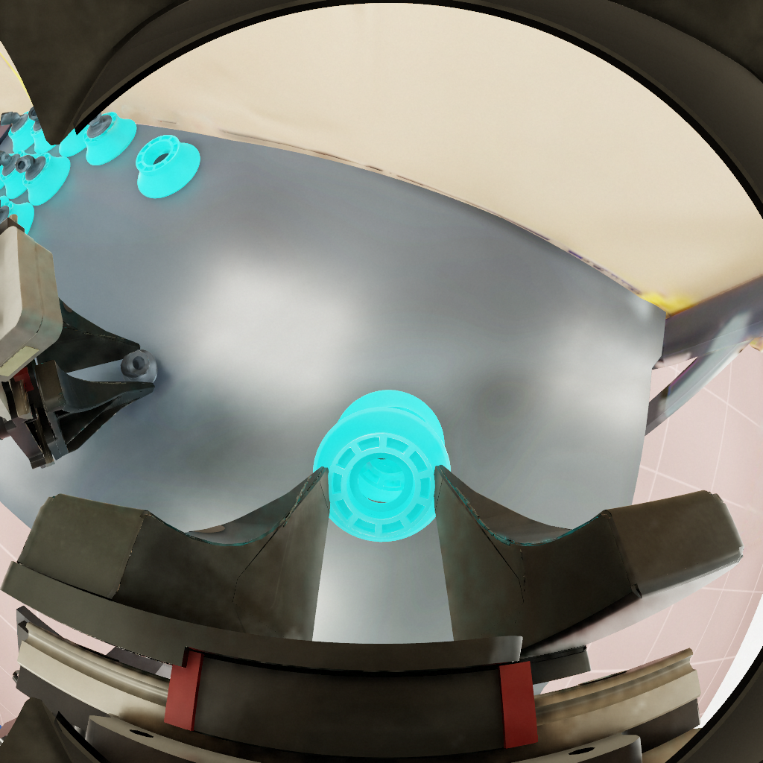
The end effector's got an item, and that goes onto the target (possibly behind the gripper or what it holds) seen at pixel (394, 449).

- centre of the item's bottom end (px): (381, 475)
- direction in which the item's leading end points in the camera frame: [0.02, 0.09, 1.00]
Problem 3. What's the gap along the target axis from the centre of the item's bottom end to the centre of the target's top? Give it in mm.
Can't tell exactly when looking along the axis: roughly 3 to 23 mm. A look from the side would help.
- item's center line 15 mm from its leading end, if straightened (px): (384, 480)
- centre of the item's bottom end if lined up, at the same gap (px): (397, 451)
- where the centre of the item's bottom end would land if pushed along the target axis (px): (379, 472)
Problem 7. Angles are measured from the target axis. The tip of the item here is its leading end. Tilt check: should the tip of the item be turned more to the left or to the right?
left
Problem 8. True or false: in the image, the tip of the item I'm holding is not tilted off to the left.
True
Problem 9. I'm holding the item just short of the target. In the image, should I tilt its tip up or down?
Down
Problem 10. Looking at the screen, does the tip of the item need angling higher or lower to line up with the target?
Lower
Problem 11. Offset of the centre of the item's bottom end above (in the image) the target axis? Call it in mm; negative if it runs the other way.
-11.2
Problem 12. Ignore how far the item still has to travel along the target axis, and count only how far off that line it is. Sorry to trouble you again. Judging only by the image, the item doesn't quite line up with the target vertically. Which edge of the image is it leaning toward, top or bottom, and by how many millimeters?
Bottom, 11.2 mm
